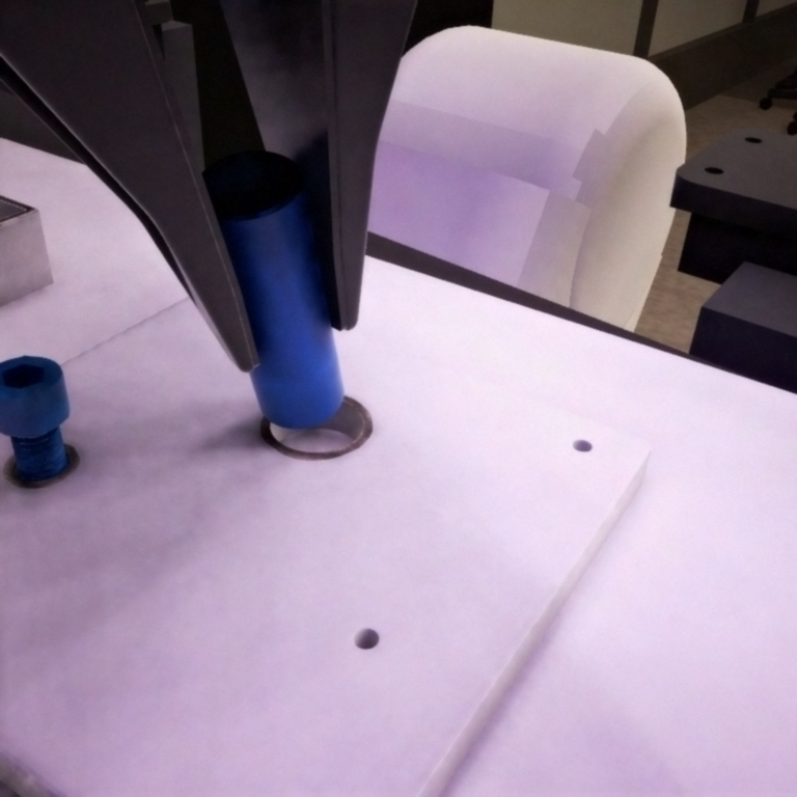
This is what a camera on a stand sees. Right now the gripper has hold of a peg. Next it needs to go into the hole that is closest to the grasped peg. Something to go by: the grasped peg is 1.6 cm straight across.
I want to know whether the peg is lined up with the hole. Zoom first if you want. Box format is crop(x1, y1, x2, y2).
crop(0, 100, 490, 590)
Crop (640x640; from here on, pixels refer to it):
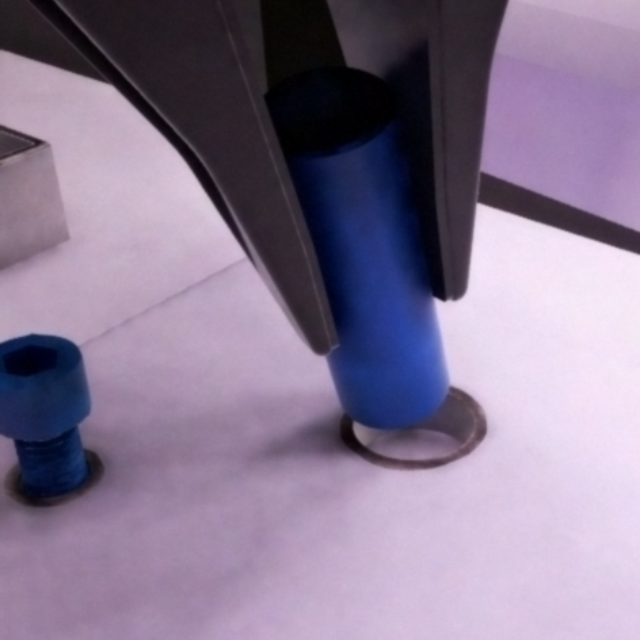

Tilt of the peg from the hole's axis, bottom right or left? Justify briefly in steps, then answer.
Bottom at [394, 387]
30 mm back along its center line: [355, 232]
If it were straight, that would be at [389, 194]
The difference has a component of 33.8 px left
At about 8.08 px/mm, that's 33.8 / 8.08 = 4.2 mm
Its upper end leans asin(4.2 / 30) = 8° that way, so its bottom points right
Final answer: right

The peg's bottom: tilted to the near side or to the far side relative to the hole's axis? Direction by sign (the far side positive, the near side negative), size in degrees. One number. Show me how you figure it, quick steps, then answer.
If it were straight, the peg would be seen about 55° from end-on
It's seen about 40° from end-on
Its upper end leans 55 - 40 = 15° to the near side, so its bottom points to the far side
Final answer: 15
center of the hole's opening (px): [414, 422]
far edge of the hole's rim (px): [413, 387]
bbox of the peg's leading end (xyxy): [338, 344, 450, 431]
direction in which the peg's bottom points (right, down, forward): [0.07, 0.63, 0.78]
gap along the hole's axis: 6.4 mm
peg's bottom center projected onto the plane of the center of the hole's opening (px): [395, 423]
